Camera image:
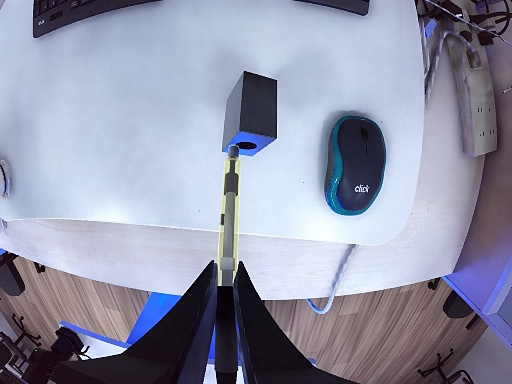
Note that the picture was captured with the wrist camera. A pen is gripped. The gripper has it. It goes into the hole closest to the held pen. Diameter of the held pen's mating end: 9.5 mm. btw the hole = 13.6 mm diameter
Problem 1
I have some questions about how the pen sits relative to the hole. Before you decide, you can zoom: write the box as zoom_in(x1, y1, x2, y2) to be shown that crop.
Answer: zoom_in(180, 110, 280, 210)
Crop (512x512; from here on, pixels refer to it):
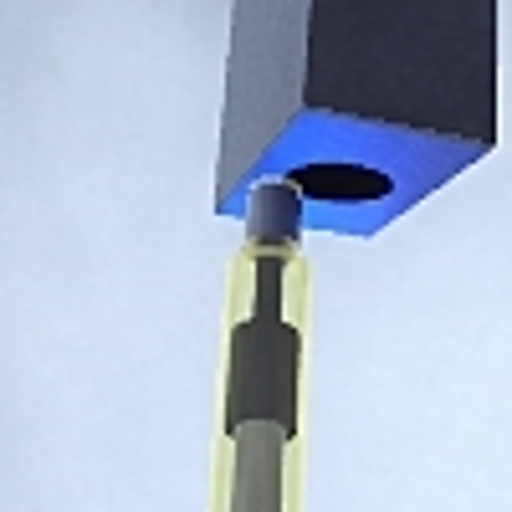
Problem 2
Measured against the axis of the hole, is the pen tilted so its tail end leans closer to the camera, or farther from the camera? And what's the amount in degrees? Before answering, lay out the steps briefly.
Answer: If it were straight, the pen would be seen about 70° from end-on
It's seen about 52° from end-on
Its tail end leans 70 - 52 = 18° closer to the camera, so its leading end points farther from the camera
Answer: closer, 18°
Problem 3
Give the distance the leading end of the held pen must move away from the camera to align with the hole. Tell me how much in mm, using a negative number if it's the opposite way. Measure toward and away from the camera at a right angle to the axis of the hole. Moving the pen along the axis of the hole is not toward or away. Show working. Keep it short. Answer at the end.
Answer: Leading end at (275, 191), hole at (337, 183)
Gap along the axis ≈ 3.1 mm
Pushed straight in, it lands at (277, 166)
Its miss has a component of 13.5 px closer to the camera
Scale that way ≈ 2.99 px/mm
Offset = 13.5 / 2.99 = 4.5 mm
Answer: 4.5
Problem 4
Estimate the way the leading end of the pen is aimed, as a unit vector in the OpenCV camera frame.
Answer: [0.00, -0.89, 0.45]
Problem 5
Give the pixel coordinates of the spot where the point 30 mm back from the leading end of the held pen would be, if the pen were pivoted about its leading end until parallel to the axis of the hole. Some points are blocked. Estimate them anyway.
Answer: (258, 447)
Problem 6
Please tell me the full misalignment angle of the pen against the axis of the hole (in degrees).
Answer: 18°
